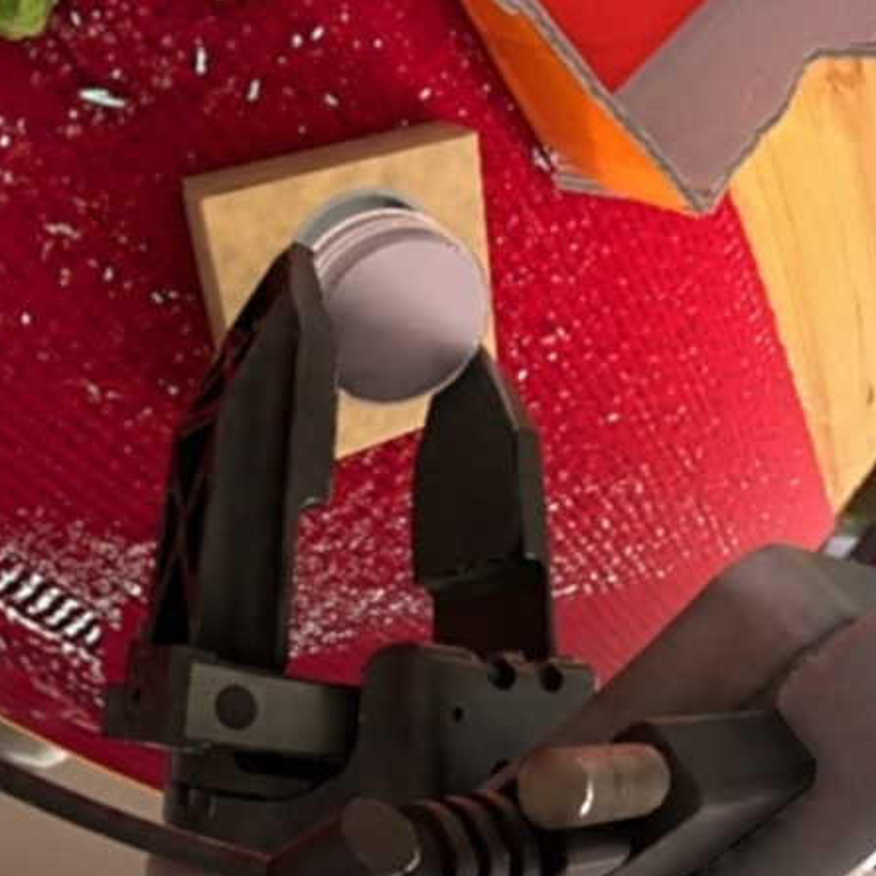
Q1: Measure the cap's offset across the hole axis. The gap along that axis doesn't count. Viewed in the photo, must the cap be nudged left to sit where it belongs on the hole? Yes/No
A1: No
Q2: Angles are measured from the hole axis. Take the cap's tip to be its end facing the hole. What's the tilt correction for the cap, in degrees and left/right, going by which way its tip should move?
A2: 4° left
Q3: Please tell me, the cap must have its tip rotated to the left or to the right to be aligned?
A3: To the left.
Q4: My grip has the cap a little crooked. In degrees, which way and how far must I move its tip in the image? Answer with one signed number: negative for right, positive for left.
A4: 4°
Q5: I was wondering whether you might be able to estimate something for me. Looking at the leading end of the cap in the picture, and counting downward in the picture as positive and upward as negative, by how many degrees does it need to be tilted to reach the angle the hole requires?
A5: +4°
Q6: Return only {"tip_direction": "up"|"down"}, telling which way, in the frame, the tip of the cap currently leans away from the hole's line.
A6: {"tip_direction": "up"}
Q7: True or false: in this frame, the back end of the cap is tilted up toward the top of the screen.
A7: False
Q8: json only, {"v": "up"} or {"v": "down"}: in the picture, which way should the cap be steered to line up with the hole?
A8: {"v": "down"}
